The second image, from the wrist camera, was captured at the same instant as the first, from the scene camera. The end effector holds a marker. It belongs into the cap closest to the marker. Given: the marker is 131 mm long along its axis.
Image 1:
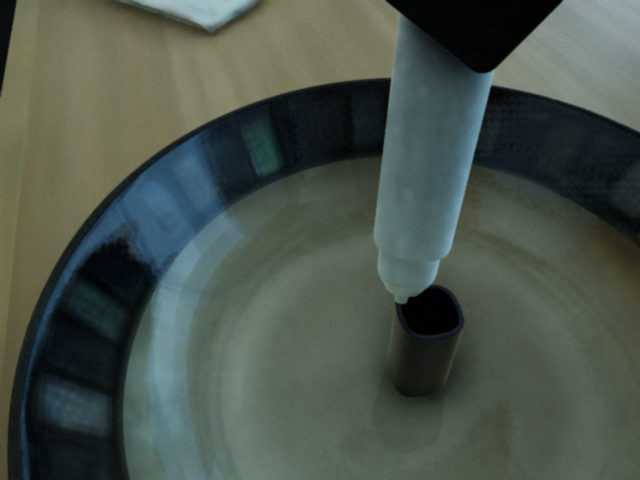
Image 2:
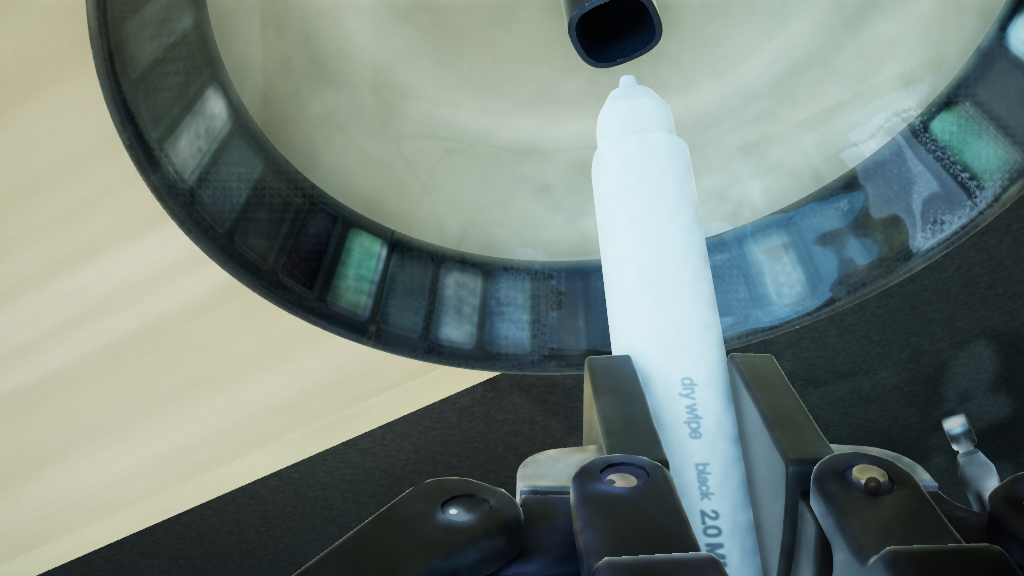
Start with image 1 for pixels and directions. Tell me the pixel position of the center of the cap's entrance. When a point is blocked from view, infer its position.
(429, 311)
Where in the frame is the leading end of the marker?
(400, 300)
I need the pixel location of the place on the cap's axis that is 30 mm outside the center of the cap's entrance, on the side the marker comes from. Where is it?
(445, 239)
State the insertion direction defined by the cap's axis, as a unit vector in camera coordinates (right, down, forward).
[0.03, 0.66, 0.75]
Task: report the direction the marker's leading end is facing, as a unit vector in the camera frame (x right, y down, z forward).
[0.00, 0.72, 0.70]
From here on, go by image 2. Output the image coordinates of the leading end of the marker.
(627, 78)
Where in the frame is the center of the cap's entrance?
(615, 30)
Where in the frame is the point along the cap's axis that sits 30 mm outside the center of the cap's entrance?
(644, 137)
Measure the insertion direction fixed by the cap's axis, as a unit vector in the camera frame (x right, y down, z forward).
[-0.12, -0.79, 0.61]
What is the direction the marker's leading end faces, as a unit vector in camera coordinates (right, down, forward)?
[-0.03, -0.78, 0.62]
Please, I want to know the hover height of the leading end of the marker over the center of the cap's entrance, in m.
0.0053 m
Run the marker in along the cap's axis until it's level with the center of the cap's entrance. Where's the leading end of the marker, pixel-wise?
(622, 61)
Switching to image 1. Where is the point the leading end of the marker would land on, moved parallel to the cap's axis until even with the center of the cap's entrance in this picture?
(399, 311)
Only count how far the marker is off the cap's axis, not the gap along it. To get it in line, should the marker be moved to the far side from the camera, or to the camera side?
To the far side from the camera, 2.3 mm.
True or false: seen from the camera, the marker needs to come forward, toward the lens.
False
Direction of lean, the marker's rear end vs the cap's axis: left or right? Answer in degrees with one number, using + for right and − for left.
+1
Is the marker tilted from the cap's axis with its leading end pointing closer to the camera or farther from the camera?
Closer
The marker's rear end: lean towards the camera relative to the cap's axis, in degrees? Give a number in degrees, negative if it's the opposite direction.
-5
